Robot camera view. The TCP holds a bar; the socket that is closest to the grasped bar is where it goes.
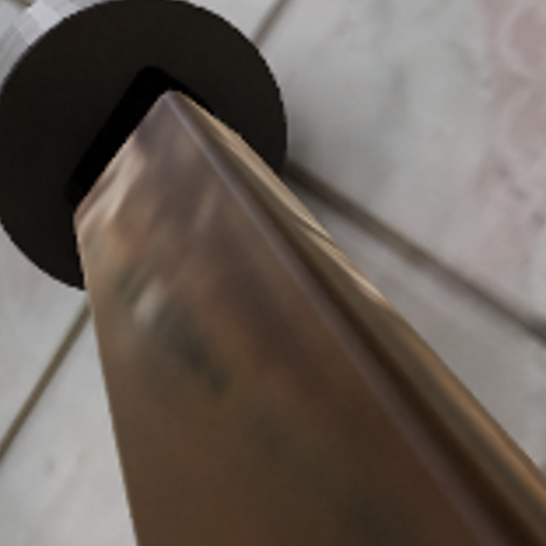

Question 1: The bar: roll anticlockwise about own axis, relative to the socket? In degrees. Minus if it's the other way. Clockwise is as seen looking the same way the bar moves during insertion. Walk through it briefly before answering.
Across its leading end, its midline runs from (109, 247) to (210, 114)
Matched to the socket, that would run from (112, 248) to (207, 112)
So it's rolled about 2° clockwise
Answer: -2

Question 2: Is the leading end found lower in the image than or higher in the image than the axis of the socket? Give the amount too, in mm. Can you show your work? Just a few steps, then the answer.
Leading end at (159, 181), socket at (142, 154)
Gap along the axis ≈ 13.6 mm
Pushed straight in, it lands at (144, 163)
Its miss has a component of 9.1 px toward the bottom of the picture
Scale that way ≈ 4.21 px/mm
Offset = 9.1 / 4.21 = 2.2 mm
Answer: 2.2 mm lower
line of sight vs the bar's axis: 20°
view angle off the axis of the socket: 21°
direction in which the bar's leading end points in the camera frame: [-0.25, -0.31, 0.92]
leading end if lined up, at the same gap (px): (157, 172)
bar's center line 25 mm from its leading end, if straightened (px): (193, 222)
